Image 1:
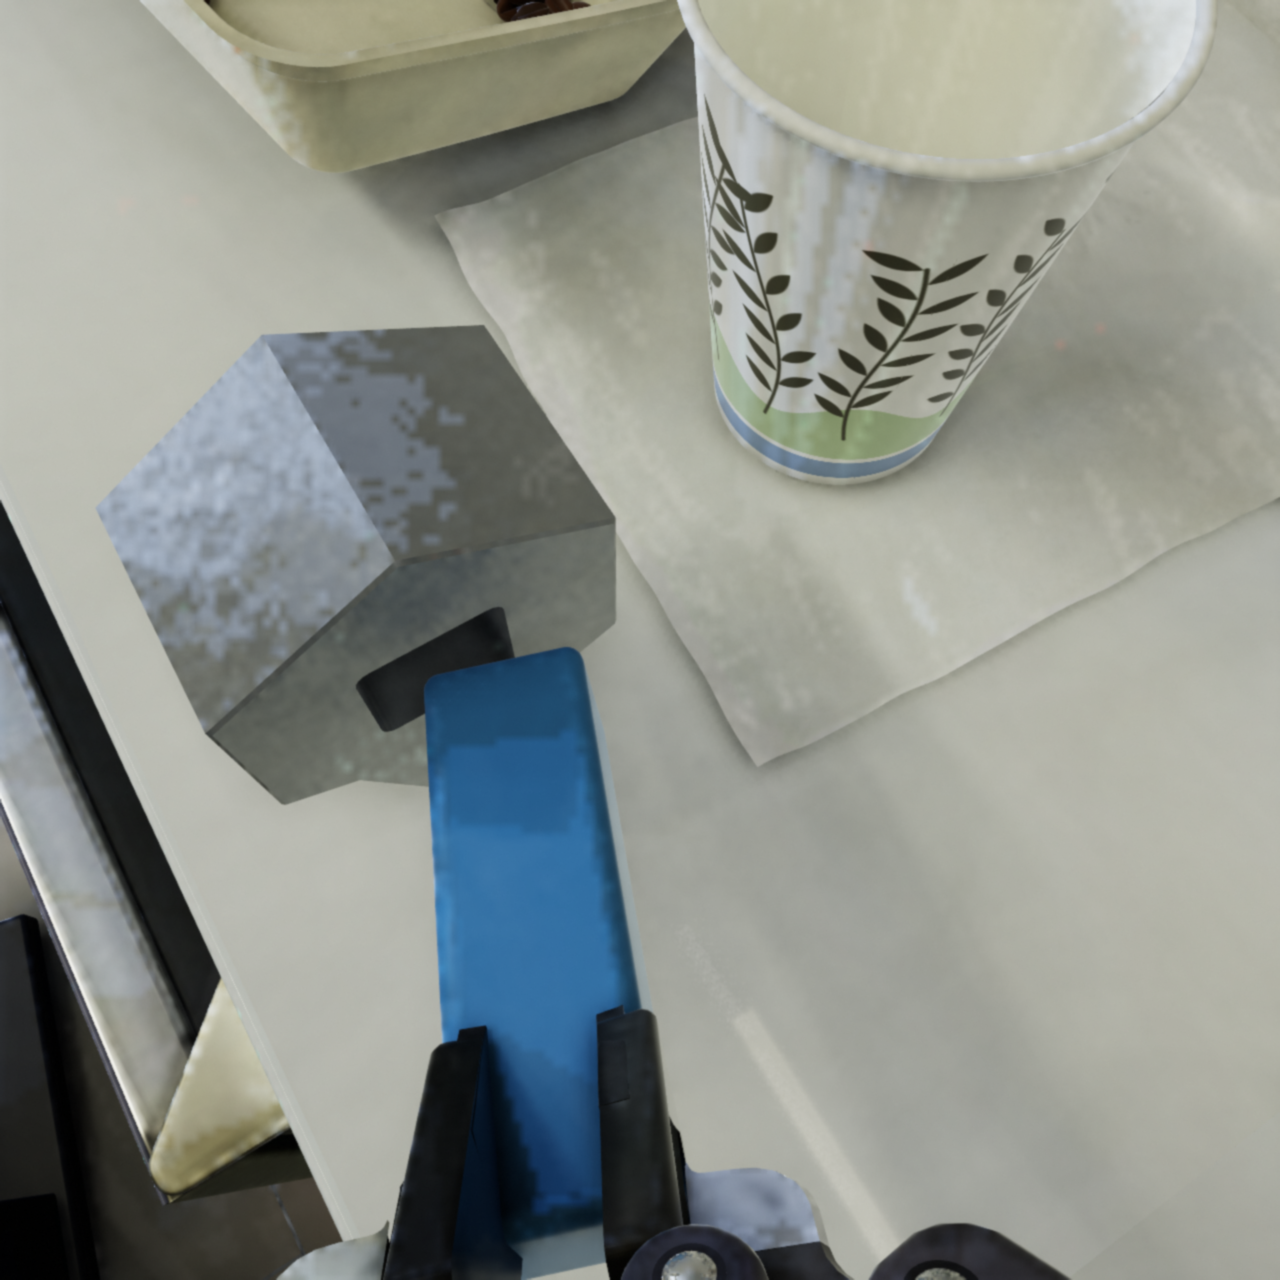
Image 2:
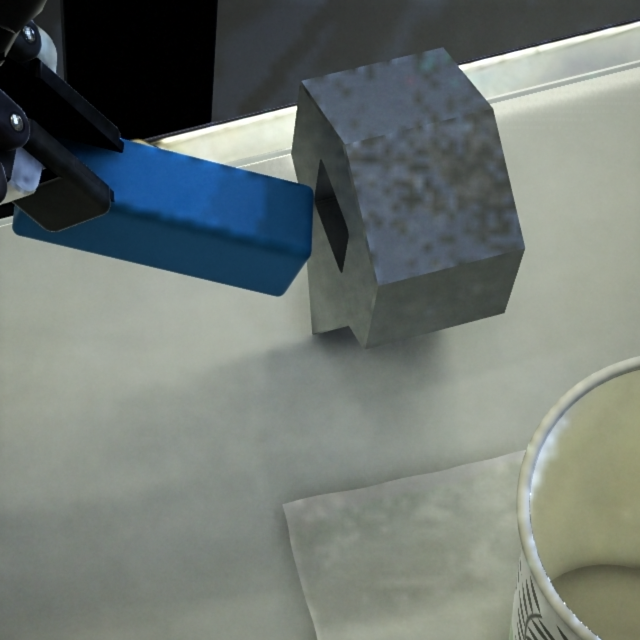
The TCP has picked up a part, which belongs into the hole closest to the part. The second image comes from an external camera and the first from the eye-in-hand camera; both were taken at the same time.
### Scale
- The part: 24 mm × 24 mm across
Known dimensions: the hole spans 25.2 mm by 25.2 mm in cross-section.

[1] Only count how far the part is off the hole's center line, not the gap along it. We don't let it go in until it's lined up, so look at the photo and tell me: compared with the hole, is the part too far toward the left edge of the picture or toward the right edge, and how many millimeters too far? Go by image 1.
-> Toward the right edge, 8 mm

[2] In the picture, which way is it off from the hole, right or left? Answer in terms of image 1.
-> right

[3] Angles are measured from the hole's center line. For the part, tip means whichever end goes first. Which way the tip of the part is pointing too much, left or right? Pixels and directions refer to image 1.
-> It points too much to the right.

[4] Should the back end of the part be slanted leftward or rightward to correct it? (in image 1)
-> It should be slanted rightward.

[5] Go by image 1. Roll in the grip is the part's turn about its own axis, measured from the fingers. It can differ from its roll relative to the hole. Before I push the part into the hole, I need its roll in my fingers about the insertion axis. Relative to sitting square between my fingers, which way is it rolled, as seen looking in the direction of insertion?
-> Counterclockwise

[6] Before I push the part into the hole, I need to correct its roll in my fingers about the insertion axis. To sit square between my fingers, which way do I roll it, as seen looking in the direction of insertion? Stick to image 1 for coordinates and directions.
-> Clockwise

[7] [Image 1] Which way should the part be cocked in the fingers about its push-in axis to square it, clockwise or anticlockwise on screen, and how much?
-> clockwise, 1.5°

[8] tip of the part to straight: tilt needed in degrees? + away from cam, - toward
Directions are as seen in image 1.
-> -19.3°

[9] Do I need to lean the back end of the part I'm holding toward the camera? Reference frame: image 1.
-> No.

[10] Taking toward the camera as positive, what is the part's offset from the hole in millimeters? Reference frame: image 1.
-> 3 mm

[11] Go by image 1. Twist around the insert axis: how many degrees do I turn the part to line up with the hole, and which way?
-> 3.0°, clockwise

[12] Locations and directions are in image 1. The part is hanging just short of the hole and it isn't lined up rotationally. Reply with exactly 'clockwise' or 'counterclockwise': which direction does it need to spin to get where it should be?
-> clockwise
